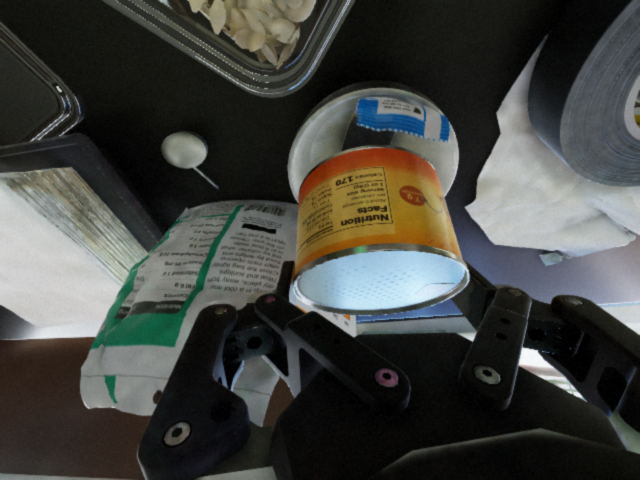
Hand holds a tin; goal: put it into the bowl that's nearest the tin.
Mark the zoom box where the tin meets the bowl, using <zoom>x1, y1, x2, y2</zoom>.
<zoom>190, 30, 530, 370</zoom>
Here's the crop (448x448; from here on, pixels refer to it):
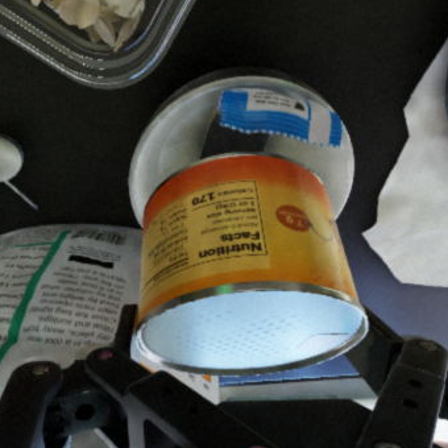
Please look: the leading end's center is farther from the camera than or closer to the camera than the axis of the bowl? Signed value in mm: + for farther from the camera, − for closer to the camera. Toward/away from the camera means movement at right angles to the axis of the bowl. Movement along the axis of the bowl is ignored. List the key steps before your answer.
Leading end at [233, 223], bowl at [237, 195]
Gap along the axis ≈ 30.7 mm
Pushed straight in, it lands at [229, 187]
Its miss has a component of 9.1 px closer to the camera
Scale that way ≈ 1.62 px/mm
Offset = 9.1 / 1.62 = 5.6 mm
Answer: -5.6
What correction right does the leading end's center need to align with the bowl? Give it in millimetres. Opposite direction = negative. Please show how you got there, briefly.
Leading end at [233, 223], bowl at [237, 195]
Gap along the axis ≈ 30.7 mm
Pushed straight in, it lands at [229, 187]
Its miss has a component of 7.0 px left
Scale that way ≈ 1.93 px/mm
Offset = 7.0 / 1.93 = 3.6 mm
Answer: 3.6
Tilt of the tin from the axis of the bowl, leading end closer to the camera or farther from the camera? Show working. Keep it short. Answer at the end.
If it were straight, the tin would be seen about 38° from end-on
It's seen about 51° from end-on
Its back end leans 51 - 38 = 13° farther from the camera, so its leading end points closer to the camera
Answer: Closer
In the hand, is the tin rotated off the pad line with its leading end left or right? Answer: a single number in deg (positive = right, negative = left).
1
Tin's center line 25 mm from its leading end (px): [238, 268]
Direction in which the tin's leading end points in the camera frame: [0.00, -0.86, 0.52]
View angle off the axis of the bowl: 34 deg
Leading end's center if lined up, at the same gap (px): [241, 231]
